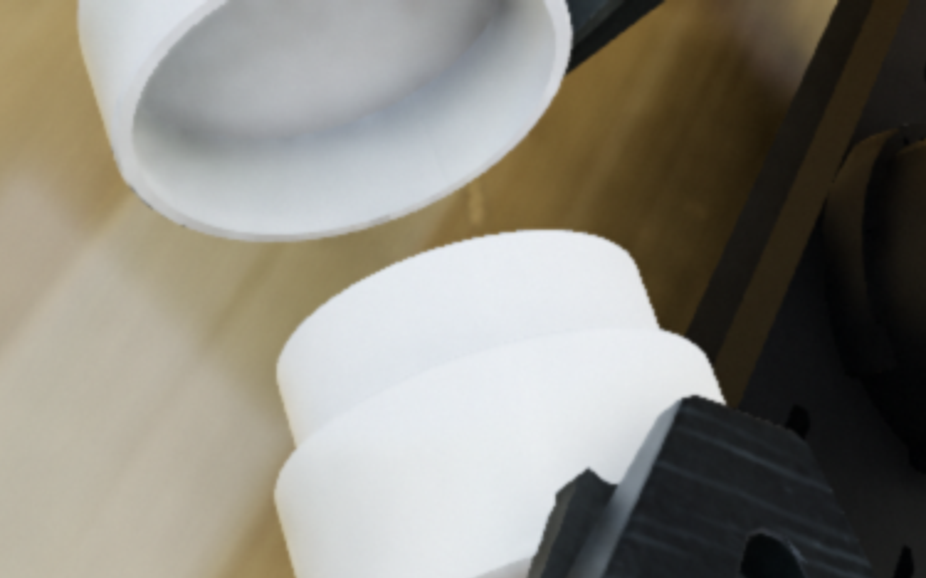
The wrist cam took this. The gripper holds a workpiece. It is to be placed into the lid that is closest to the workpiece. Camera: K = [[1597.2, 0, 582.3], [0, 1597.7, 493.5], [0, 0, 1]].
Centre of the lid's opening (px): (351, 105)
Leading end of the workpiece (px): (461, 334)
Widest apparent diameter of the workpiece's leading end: 374 px
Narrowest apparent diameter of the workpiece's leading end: 160 px
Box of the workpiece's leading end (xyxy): [276, 230, 638, 421]
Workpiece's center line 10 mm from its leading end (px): (499, 449)
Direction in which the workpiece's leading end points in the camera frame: [-0.31, -0.90, 0.31]
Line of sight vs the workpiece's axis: 65.2 degrees
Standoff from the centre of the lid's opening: 12.7 mm
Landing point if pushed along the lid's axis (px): (409, 199)

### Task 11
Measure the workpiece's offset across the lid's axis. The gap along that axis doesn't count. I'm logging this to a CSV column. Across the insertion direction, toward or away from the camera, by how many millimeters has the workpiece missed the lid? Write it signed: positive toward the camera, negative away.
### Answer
-14.5

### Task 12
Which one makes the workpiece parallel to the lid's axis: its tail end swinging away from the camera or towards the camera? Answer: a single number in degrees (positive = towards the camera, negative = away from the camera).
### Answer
1.5

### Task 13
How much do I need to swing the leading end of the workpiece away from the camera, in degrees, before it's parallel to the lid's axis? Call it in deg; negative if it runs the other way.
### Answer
1.5

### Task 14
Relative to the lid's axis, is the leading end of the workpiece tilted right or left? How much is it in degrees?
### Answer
2.3 degrees right
